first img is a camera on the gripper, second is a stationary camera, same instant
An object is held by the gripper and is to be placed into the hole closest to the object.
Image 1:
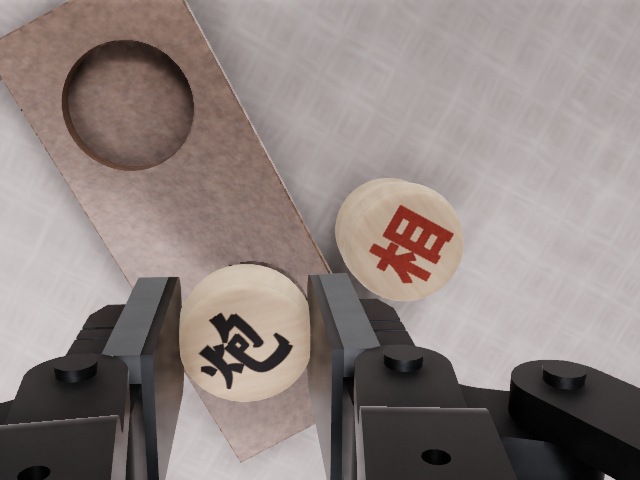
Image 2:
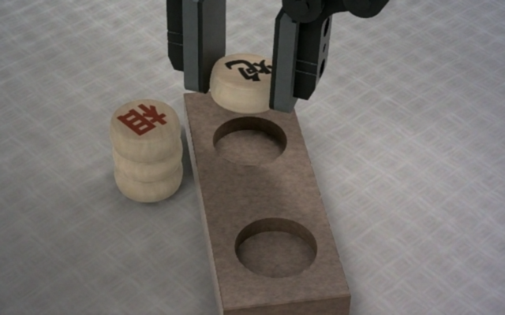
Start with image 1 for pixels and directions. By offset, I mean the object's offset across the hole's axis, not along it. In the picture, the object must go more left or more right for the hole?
More right

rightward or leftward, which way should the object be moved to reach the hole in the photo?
rightward

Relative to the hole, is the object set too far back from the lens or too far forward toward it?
Too far forward toward the lens, 10.2 mm.

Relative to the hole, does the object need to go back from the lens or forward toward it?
Back from the lens, 10.2 mm.

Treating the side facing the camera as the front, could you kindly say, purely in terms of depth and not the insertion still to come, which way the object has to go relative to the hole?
Toward the back

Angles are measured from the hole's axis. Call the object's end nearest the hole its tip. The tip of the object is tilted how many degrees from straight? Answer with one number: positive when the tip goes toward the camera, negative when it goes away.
+8°

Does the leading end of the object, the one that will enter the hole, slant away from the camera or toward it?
toward
